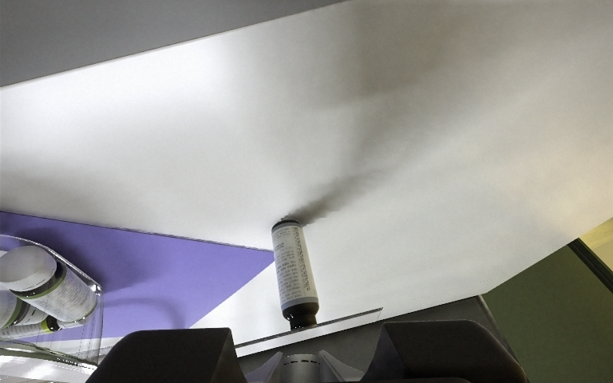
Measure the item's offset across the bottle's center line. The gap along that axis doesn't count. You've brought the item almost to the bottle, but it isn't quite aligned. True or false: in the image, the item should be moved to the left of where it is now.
False

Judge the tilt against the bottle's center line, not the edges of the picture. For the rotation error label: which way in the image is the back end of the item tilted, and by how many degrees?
Left, 9°

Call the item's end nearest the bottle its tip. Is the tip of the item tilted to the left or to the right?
The tip is tilted to the right.

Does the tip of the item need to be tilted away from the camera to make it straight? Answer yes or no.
no

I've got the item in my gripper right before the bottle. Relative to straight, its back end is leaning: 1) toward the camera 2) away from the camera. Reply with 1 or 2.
1

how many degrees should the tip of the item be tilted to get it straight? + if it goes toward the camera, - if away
+10°
